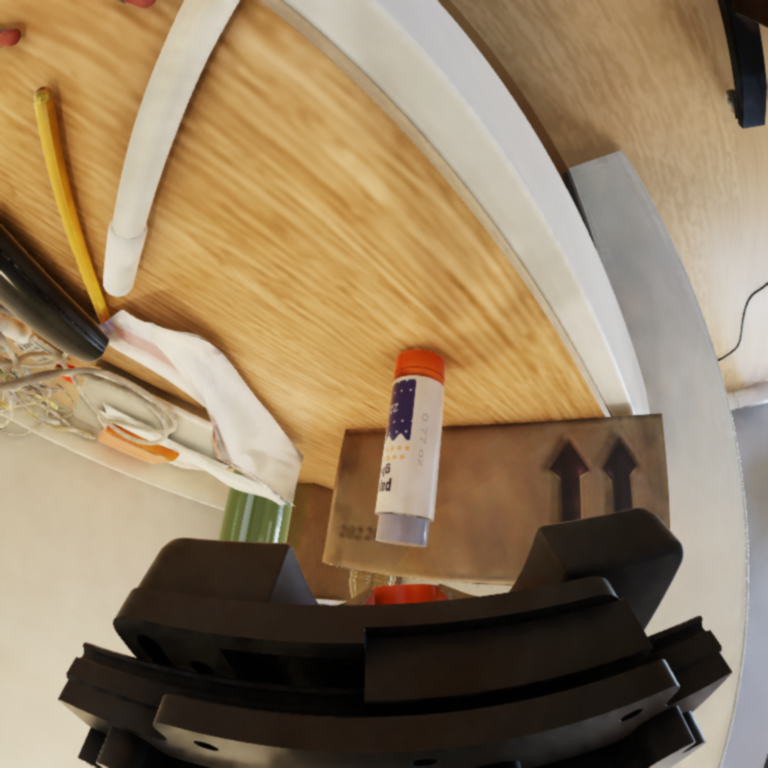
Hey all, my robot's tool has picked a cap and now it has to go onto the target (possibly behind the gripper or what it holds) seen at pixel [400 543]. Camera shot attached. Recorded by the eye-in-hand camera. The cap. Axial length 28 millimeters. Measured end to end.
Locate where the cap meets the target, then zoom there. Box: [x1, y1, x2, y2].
[360, 510, 480, 630]
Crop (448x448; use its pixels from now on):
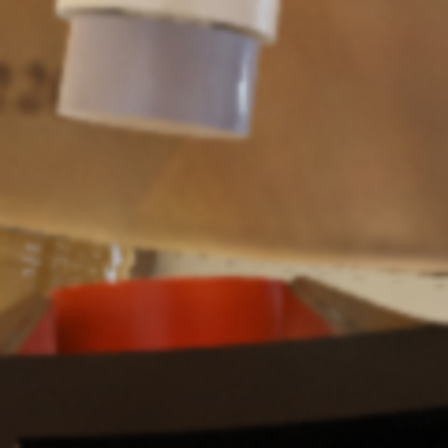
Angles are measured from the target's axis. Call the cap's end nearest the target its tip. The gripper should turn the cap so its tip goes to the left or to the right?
So the tip goes to the right.
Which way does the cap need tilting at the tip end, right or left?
Right
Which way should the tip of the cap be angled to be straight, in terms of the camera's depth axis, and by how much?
Toward the camera, 8.4°
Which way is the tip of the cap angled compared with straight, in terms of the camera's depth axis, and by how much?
Away from the camera, 8.4°
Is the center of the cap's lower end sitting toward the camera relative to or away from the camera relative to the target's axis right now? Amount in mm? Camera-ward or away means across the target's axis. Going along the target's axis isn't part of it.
Unclear from this view: somewhere between 12.0 mm toward and 15.0 mm away. A closer look or another angle would help.
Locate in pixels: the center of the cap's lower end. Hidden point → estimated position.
(167, 289)
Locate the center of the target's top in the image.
(152, 125)
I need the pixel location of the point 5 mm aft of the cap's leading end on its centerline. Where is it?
(169, 332)
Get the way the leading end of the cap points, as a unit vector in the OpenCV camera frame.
[-0.02, -0.81, 0.58]
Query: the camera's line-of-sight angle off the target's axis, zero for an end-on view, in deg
86.1°
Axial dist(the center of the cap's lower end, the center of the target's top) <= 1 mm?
no
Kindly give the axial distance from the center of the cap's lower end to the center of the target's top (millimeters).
18.7 mm
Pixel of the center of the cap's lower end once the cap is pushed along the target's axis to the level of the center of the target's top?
(191, 130)
